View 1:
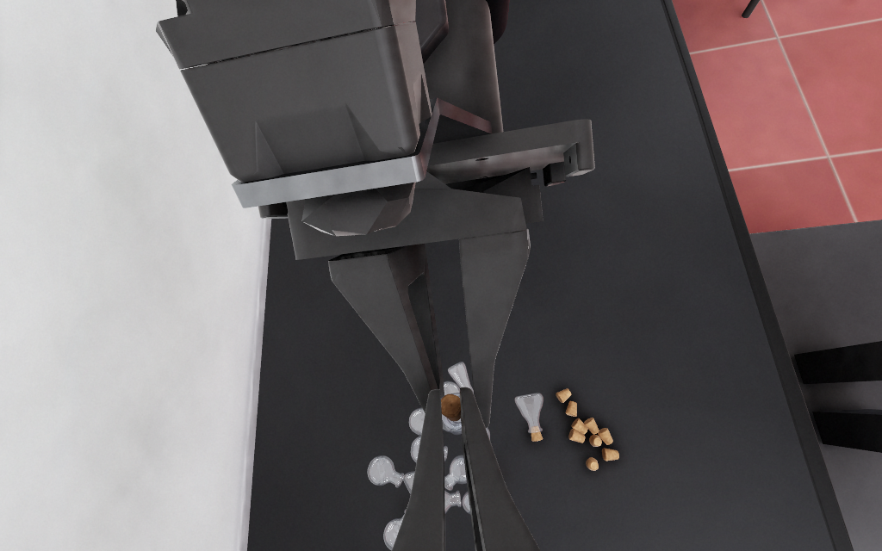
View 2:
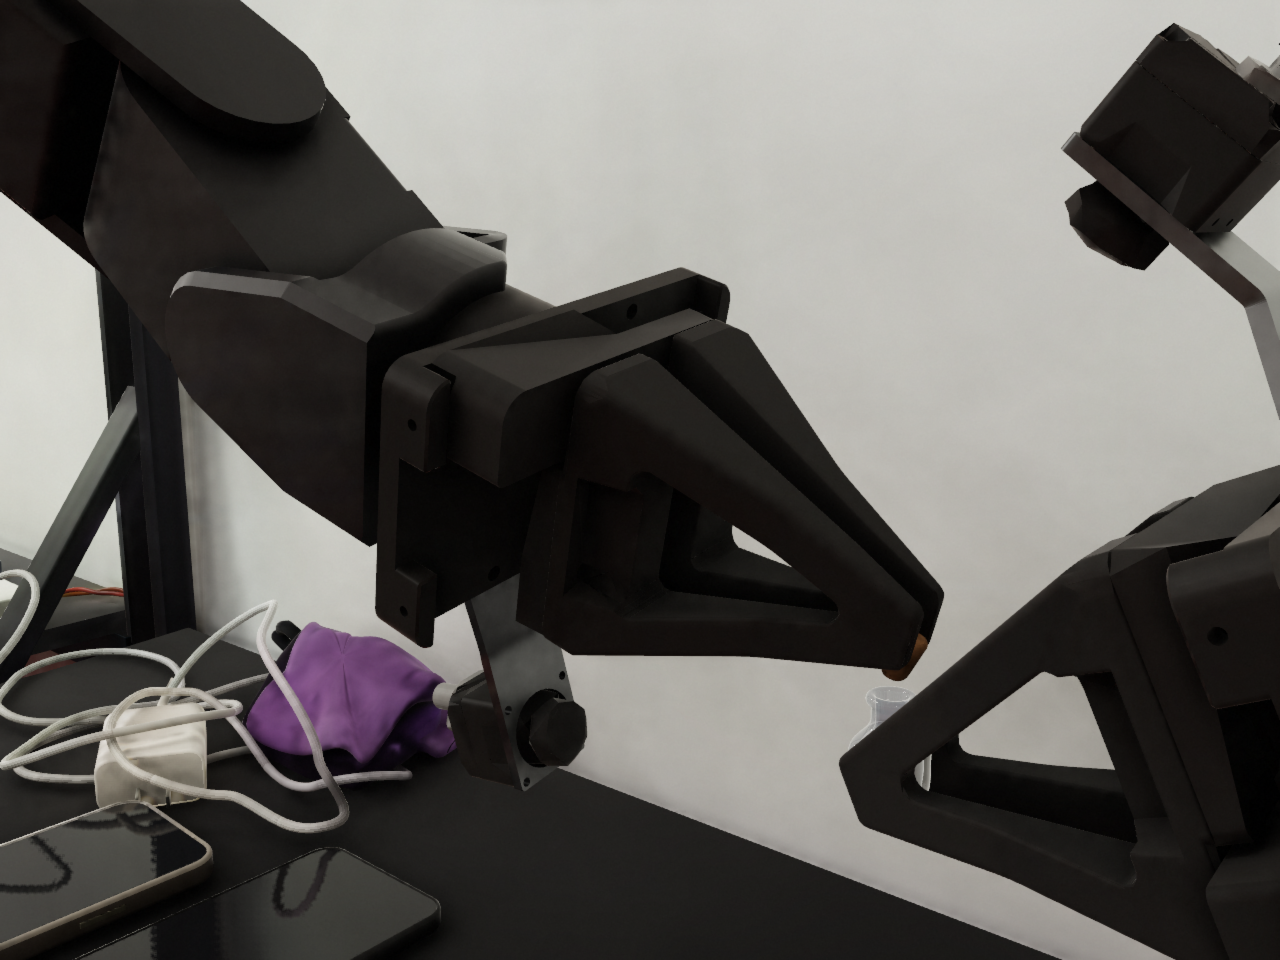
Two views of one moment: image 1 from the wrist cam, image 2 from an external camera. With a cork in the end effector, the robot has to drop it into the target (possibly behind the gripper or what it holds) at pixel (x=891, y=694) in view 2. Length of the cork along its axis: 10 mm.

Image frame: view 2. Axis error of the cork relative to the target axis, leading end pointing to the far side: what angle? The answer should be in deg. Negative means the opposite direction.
7

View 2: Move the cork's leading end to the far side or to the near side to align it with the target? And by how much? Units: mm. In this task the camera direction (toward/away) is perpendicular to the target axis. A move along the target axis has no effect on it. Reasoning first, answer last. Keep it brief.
Leading end at (892, 675), target at (891, 694)
Gap along the axis ≈ 4.3 mm
Pushed straight in, it lands at (891, 695)
Its miss has a component of 1.2 px to the near side
Scale that way ≈ 1.83 px/mm
Offset = 1.2 / 1.83 = 0.7 mm
Answer: far side, 0.7 mm

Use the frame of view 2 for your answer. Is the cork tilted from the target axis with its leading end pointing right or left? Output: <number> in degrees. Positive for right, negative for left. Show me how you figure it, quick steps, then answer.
Leading end at (892, 675)
10 mm back along its center line: (909, 633)
If it were straight, that would be at (895, 628)
The difference has a component of 14.7 px right
At about 5.15 px/mm, that's 14.7 / 5.15 = 2.9 mm
Its rear end leans asin(2.9 / 10) = 17° that way, so its leading end points left
Answer: -17
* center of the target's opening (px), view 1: (455, 414)
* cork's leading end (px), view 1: (455, 414)
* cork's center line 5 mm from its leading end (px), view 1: (452, 409)
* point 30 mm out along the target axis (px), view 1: (440, 418)
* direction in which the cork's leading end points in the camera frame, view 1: [0.20, 0.57, 0.80]
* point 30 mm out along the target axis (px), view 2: (899, 551)
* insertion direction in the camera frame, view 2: [-0.01, 0.98, 0.21]
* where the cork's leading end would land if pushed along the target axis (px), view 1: (456, 413)
